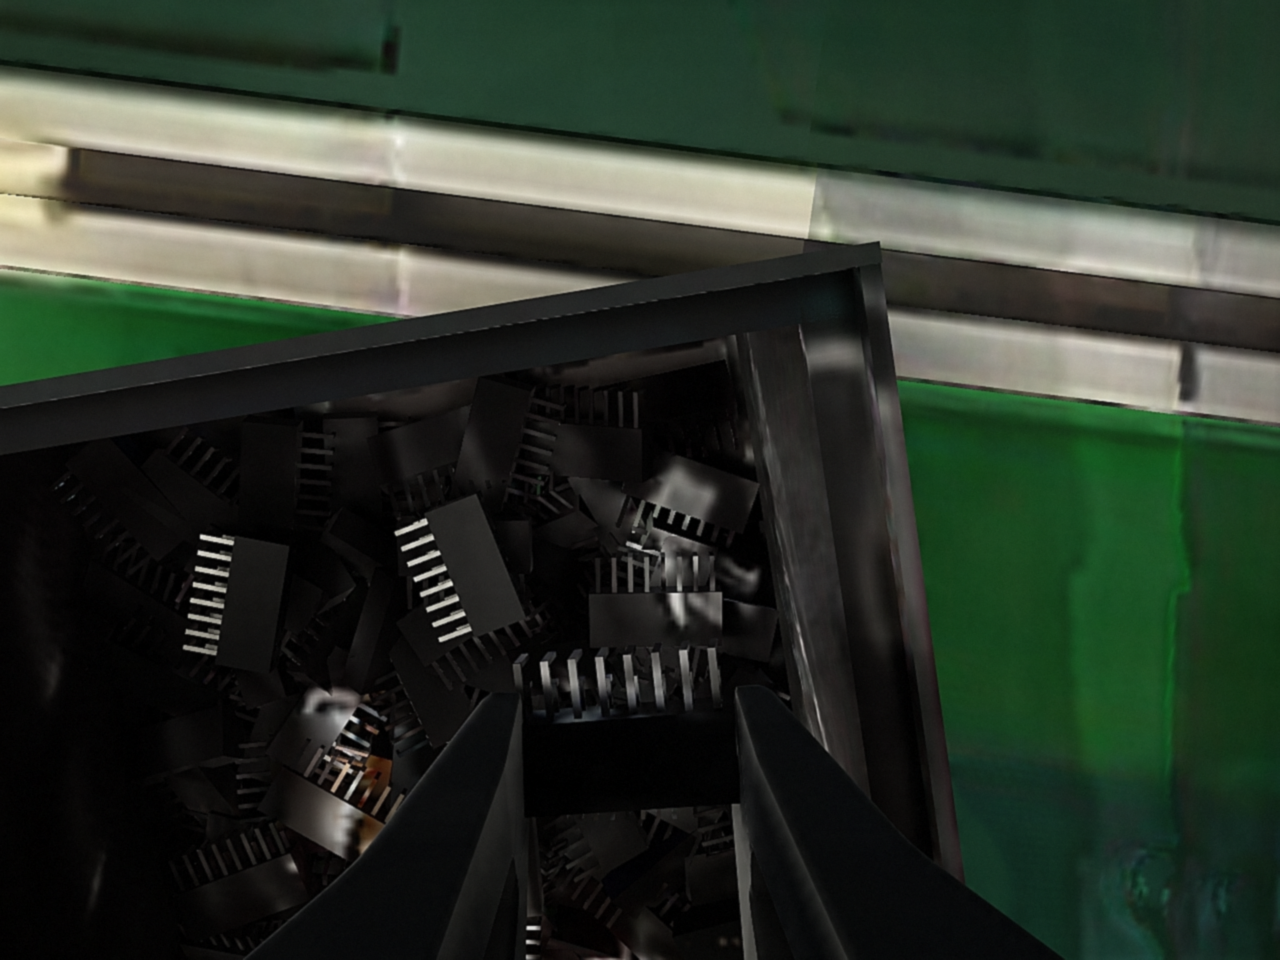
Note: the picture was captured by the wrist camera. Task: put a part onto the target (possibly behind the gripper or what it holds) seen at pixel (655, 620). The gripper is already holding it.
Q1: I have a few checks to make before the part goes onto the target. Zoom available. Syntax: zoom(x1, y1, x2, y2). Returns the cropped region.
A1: zoom(380, 460, 880, 960)
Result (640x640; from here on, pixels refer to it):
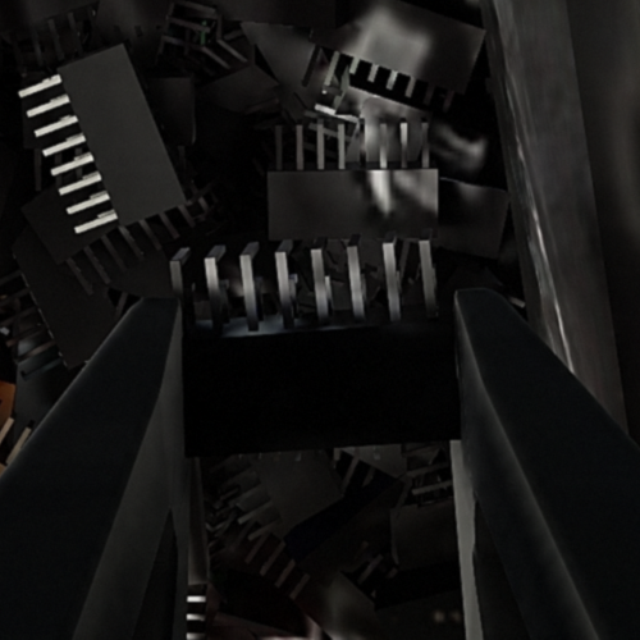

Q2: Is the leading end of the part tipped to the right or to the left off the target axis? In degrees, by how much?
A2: 6 degrees right

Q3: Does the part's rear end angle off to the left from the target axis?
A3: yes

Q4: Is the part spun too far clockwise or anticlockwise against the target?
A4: anticlockwise

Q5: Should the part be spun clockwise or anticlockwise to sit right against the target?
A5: clockwise

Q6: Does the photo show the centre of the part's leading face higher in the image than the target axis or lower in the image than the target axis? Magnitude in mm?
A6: 8.8 mm higher

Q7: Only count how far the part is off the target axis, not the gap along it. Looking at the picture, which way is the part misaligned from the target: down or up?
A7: Up

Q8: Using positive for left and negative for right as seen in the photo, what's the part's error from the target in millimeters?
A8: +3.6 mm

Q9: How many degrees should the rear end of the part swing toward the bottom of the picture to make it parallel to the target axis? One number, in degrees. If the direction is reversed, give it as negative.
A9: 2

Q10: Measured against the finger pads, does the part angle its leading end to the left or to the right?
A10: right

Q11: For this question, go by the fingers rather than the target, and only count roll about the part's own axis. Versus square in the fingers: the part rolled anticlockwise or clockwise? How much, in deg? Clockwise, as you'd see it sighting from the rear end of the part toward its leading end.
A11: 5 degrees anticlockwise
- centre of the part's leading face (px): [315, 332]
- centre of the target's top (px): [353, 204]
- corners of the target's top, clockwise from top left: [266, 171], [438, 168], [439, 238], [268, 241]
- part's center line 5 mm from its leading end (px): [307, 352]
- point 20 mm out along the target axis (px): [355, 248]
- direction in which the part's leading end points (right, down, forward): [0.11, -0.09, 0.99]

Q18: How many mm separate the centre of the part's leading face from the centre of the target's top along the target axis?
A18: Unclear from nearly end-on: roughly 62 to 82 mm. A side view would settle it.
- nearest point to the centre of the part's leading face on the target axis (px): [363, 447]
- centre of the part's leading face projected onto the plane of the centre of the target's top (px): [323, 133]
